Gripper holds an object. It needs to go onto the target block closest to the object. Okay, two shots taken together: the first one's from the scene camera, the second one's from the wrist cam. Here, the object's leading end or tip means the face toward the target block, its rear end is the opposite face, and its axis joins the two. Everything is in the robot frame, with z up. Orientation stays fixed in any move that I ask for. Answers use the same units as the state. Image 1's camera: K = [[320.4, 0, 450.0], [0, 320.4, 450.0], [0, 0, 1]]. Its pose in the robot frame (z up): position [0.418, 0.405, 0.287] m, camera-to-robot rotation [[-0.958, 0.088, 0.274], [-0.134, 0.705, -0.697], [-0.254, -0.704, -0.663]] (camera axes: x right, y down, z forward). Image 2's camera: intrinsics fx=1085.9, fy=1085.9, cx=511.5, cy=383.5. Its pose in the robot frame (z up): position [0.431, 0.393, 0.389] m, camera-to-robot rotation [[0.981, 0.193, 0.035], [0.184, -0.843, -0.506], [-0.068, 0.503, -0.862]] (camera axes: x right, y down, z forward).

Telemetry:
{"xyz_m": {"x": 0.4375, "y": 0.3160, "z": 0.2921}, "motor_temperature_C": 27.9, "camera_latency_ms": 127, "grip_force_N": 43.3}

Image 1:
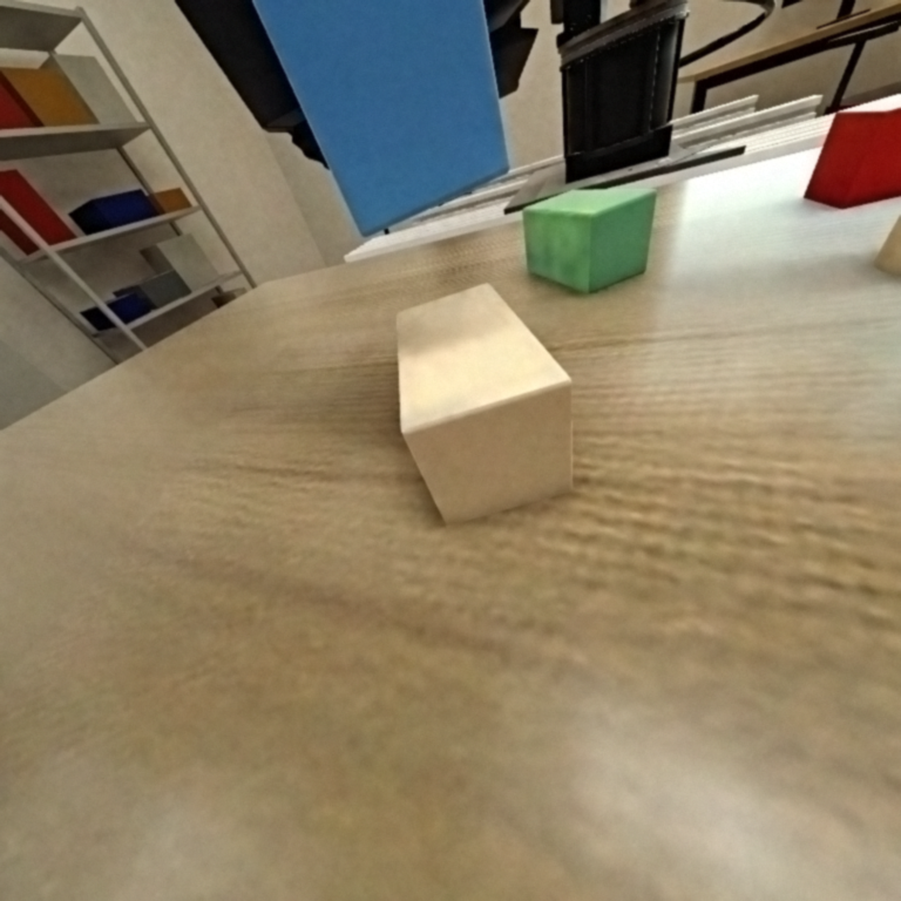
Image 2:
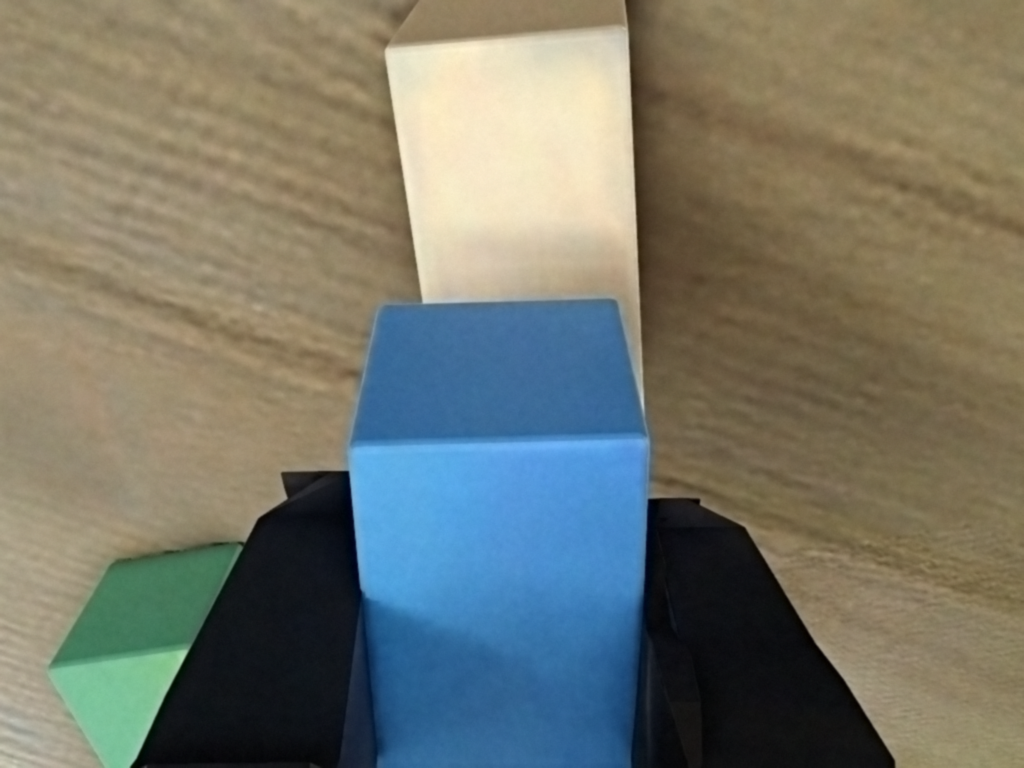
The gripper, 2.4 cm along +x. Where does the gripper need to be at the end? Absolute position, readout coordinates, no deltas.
{"x": 0.4615, "y": 0.3160, "z": 0.2921}
